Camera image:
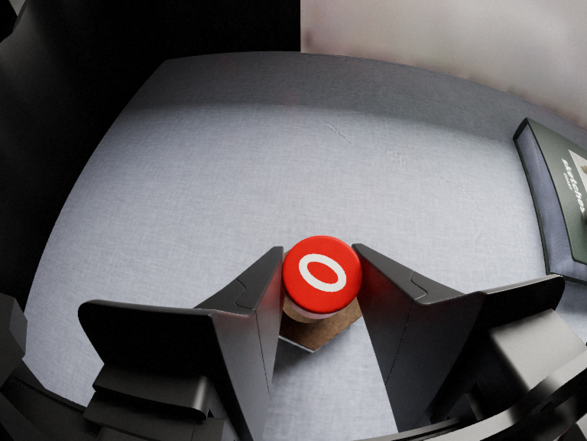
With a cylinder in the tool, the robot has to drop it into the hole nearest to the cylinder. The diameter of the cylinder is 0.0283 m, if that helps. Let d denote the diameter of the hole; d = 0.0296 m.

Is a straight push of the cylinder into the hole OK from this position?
Not yet. Swing the cylinder's top 6° toward the top of the picture, pivoting on its leading end. Shift the cylinder 3.7 mm to the left and 0.6 mm toward the top of the picture. Then guide it straight in.
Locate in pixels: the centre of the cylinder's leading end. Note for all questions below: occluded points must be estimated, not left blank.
(317, 287)
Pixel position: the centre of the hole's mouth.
(308, 293)
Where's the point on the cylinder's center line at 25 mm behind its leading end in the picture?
(321, 275)
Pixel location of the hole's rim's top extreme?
(307, 264)
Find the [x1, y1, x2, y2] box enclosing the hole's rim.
[278, 264, 338, 323]
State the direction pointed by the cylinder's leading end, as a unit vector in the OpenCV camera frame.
[0.03, 0.41, 0.91]
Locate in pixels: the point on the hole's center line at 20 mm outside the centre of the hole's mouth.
(309, 280)
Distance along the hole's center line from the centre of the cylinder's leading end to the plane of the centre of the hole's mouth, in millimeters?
Hard to tell from nearly end-on: probably 7 to 21 mm. A look from the side would settle it.
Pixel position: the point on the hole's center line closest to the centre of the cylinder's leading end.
(309, 286)
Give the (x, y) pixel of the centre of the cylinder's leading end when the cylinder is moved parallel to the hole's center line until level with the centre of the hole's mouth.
(316, 294)
